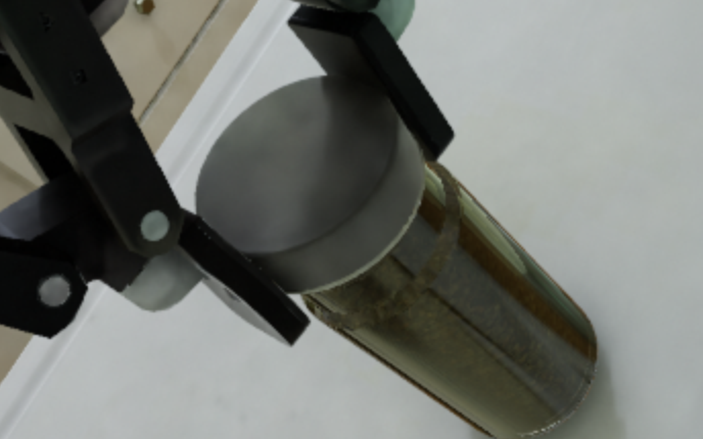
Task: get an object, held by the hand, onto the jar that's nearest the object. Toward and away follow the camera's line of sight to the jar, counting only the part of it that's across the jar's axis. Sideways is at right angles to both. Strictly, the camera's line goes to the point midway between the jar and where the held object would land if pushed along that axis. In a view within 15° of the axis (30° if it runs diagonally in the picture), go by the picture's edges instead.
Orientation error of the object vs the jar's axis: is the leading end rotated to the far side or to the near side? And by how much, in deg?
5 degrees to the far side
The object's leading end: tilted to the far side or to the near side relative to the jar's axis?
far side
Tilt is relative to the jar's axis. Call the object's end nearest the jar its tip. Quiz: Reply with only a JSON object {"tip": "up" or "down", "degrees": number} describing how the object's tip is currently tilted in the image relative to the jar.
{"tip": "down", "degrees": 8}
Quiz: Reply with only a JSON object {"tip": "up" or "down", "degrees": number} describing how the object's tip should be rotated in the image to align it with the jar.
{"tip": "up", "degrees": 8}
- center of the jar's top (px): (342, 210)
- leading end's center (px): (324, 200)
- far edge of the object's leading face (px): (269, 152)
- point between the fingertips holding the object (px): (352, 233)
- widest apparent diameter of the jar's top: 186 px
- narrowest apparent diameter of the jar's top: 122 px
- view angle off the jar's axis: 50 degrees
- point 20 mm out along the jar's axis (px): (282, 158)
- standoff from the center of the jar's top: 6 mm
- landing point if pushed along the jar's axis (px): (340, 214)
